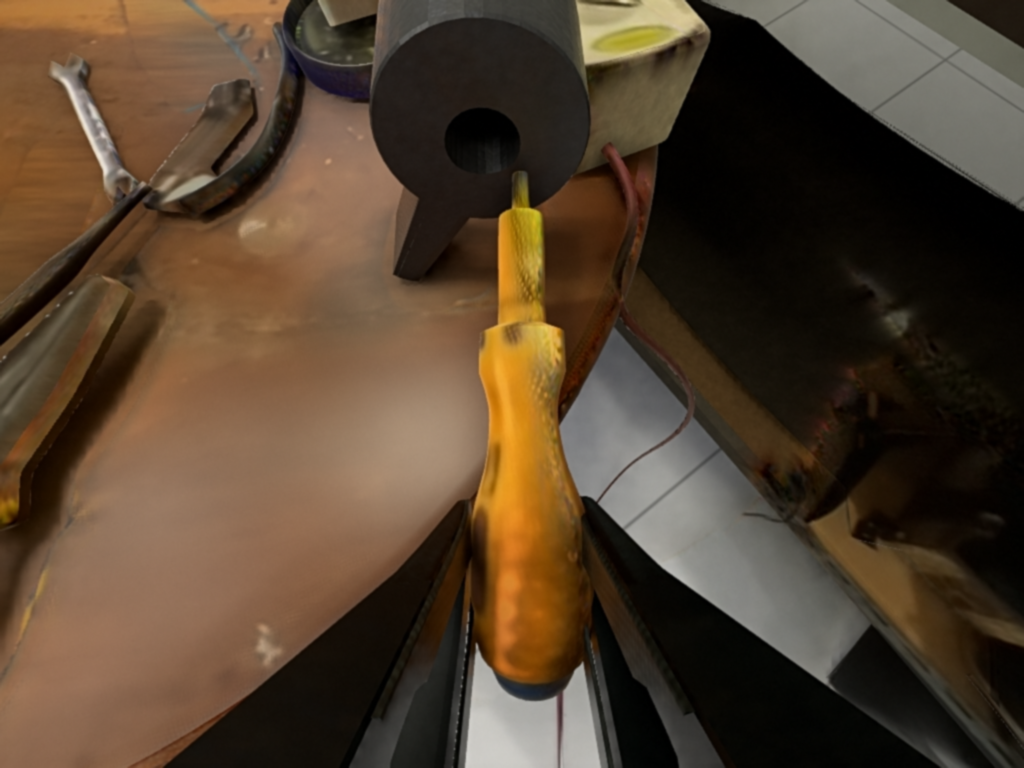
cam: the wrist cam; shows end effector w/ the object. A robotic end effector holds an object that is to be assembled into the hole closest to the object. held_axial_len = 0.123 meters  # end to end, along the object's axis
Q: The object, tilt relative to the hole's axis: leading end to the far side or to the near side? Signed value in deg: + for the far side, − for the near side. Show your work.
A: If it were straight, the object would be seen about 45° from end-on
It's seen about 59° from end-on
Its rear end leans 59 - 45 = 14° to the far side, so its leading end points to the near side
Final answer: -14
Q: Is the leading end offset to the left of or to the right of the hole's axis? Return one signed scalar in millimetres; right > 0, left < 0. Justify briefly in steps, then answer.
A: Leading end at [520, 175], hole at [482, 145]
Gap along the axis ≈ 0.7 mm
Pushed straight in, it lands at [520, 173]
Its miss has a component of 36.5 px right
Scale that way ≈ 4.12 px/mm
Offset = 36.5 / 4.12 = 8.9 mm
Final answer: 8.9
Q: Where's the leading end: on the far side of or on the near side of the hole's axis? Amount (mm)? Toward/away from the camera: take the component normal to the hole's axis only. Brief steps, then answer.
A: Leading end at [520, 175], hole at [482, 145]
Gap along the axis ≈ 0.7 mm
Pushed straight in, it lands at [520, 173]
Its miss has a component of 29.4 px to the far side
Scale that way ≈ 3.53 px/mm
Offset = 29.4 / 3.53 = 8.3 mm
Final answer: far side, 8.3 mm
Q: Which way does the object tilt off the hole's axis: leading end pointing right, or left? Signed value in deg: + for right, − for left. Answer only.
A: 1
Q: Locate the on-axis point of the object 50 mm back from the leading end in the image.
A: [523, 372]
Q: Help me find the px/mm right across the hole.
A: 4.3
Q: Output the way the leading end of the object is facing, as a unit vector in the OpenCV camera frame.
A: [-0.02, -1.00, 0.03]
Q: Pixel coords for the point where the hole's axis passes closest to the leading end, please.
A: [482, 147]
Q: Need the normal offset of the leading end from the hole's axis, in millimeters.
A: 12.1 mm
